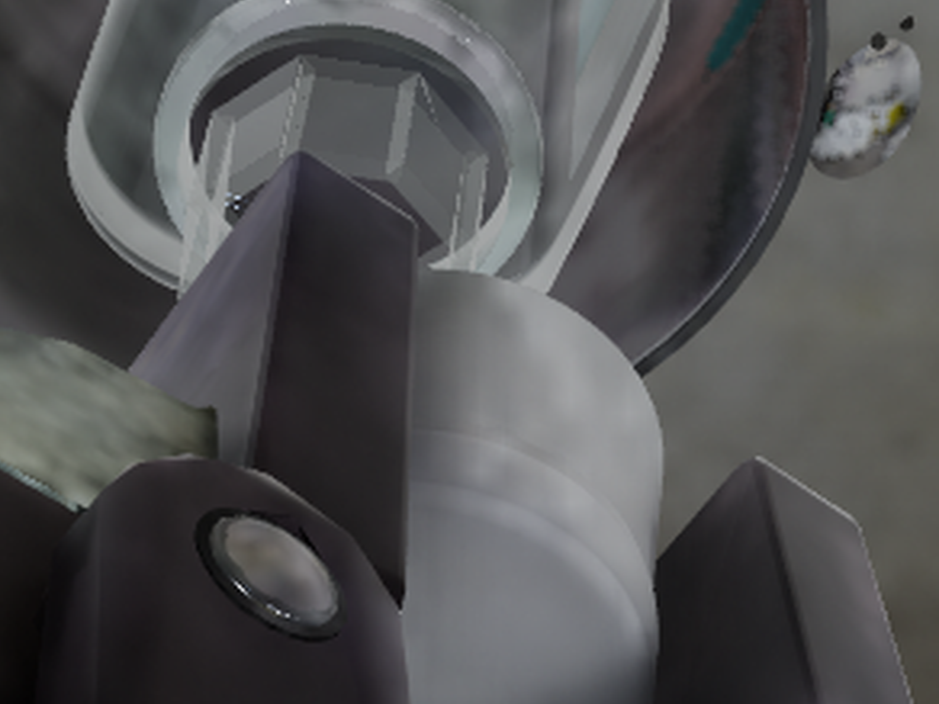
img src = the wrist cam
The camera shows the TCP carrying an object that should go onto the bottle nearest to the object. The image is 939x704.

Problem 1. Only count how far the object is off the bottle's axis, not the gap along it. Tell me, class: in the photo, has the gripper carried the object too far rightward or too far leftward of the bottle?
It has carried it too far rightward.
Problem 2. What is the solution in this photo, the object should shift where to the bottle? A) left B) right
A
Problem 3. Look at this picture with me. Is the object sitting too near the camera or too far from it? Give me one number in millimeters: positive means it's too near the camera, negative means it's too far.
+4 mm
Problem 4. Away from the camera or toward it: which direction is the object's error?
Toward the camera.
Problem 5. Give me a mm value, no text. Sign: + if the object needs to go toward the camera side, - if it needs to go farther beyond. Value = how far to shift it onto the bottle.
-4
